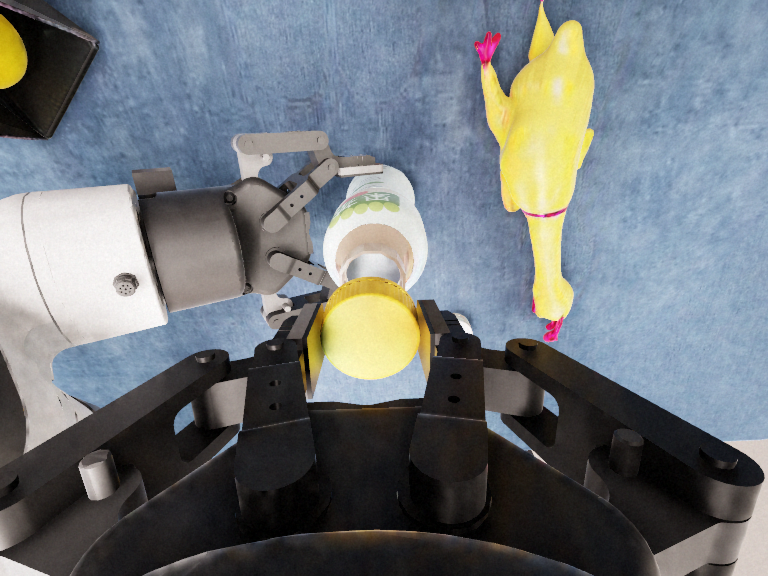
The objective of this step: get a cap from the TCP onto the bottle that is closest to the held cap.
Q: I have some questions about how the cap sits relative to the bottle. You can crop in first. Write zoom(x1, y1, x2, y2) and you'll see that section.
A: zoom(310, 210, 490, 390)
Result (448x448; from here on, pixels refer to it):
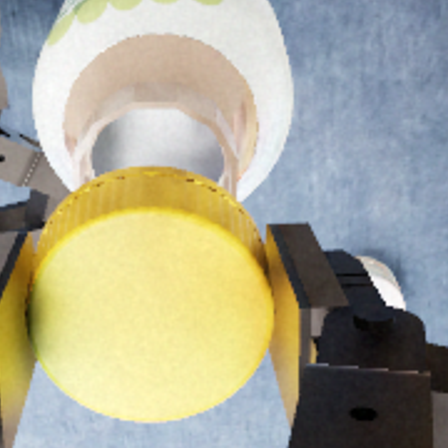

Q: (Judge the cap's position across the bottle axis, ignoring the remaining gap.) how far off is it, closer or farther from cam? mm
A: farther, 3.1 mm

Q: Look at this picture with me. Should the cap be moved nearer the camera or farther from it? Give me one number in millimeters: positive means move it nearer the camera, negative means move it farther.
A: +3.1 mm
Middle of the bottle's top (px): (155, 180)
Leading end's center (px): (151, 271)
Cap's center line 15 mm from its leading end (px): (150, 317)
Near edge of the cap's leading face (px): (155, 164)
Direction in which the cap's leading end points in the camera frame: [-0.02, -0.40, 0.91]
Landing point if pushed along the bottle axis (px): (154, 194)
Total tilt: 1°
